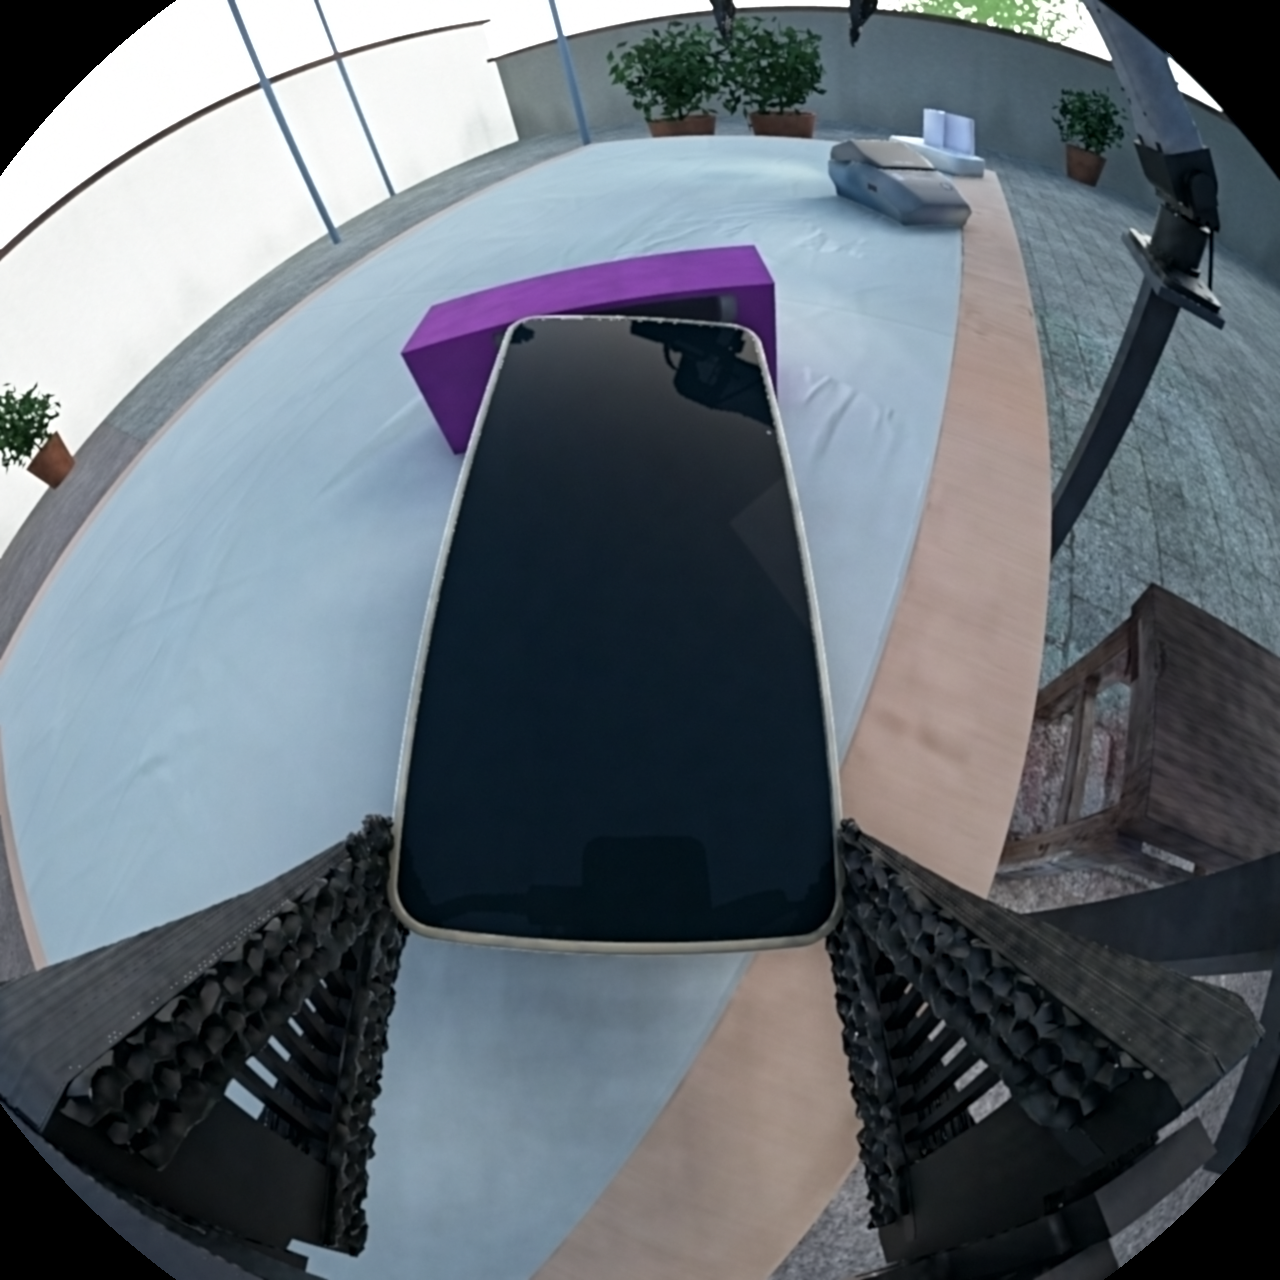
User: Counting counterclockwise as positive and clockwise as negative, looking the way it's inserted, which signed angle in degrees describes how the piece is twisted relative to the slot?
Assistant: -12.7°
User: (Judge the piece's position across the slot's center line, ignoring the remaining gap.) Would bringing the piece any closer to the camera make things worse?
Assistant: Yes
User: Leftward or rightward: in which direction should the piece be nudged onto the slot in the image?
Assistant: Leftward
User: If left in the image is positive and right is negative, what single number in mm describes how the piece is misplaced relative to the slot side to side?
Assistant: -7.4 mm
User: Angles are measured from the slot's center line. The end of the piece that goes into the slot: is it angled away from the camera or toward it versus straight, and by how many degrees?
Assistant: Toward the camera, 4.0°
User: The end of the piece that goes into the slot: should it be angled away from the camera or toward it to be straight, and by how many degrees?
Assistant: Away from the camera, 4.0°
